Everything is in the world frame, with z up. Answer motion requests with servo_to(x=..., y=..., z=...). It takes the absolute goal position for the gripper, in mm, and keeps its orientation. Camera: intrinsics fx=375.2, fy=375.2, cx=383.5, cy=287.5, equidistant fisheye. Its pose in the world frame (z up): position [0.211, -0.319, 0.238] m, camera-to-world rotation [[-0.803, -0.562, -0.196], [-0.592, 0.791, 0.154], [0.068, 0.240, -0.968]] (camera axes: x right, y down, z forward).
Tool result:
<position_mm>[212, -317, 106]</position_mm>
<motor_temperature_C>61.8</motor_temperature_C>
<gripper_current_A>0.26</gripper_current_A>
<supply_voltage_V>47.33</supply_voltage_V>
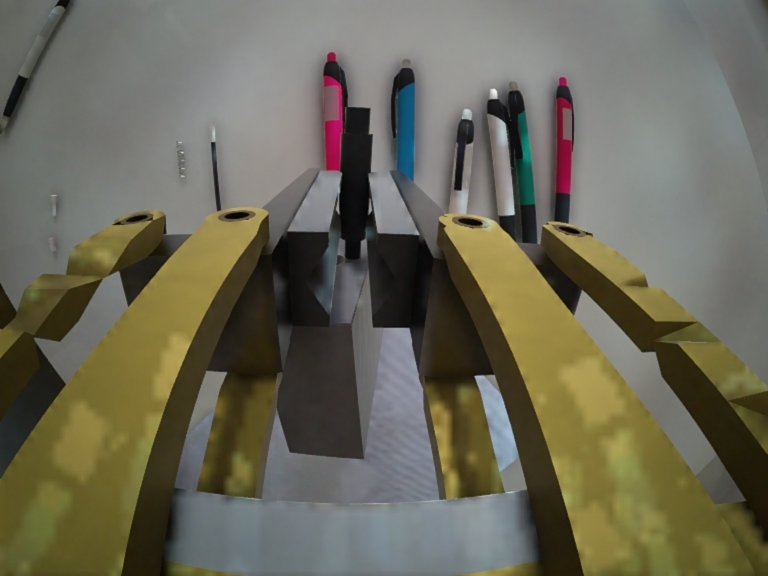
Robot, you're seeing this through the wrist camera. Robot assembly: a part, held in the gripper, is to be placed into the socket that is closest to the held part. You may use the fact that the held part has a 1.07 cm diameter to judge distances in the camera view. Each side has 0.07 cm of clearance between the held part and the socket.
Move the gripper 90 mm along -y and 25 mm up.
servo_to(x=212, y=-407, z=131)
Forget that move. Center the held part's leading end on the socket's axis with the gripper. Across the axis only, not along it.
servo_to(x=219, y=-311, z=106)
